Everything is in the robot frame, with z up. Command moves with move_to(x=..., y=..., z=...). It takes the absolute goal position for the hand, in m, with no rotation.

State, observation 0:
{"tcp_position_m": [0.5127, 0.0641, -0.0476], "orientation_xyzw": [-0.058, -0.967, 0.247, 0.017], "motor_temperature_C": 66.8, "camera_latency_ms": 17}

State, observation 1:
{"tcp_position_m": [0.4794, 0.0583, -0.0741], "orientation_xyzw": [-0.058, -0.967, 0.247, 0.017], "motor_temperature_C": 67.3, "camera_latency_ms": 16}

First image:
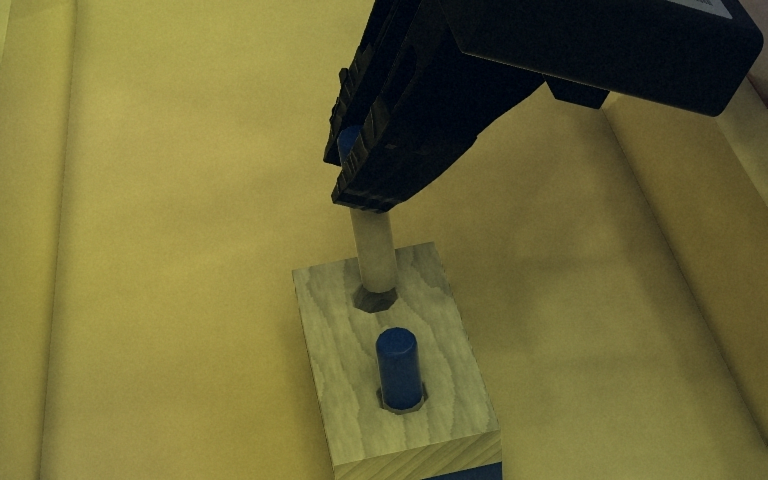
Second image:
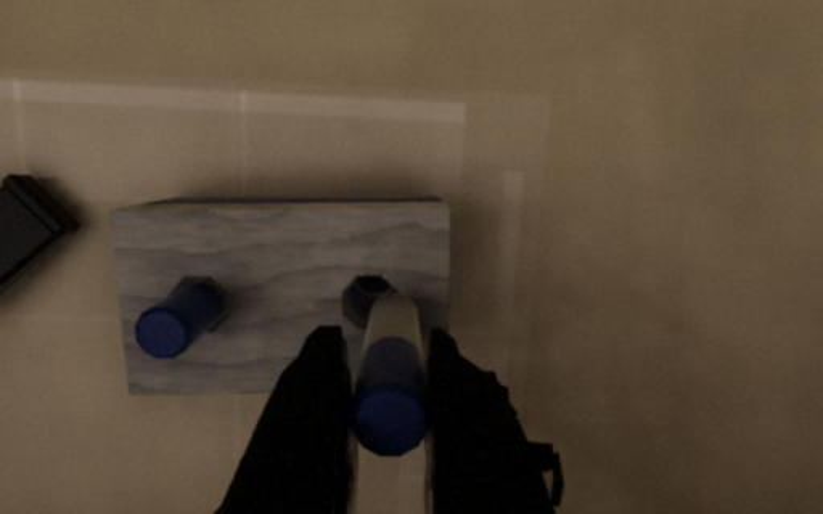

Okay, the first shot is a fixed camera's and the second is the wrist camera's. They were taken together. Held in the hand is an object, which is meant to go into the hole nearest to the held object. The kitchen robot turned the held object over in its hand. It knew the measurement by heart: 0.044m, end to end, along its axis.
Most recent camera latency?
16 ms
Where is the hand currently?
[0.4794, 0.0583, -0.0741]
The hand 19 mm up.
move_to(x=0.4794, y=0.0583, z=-0.0551)
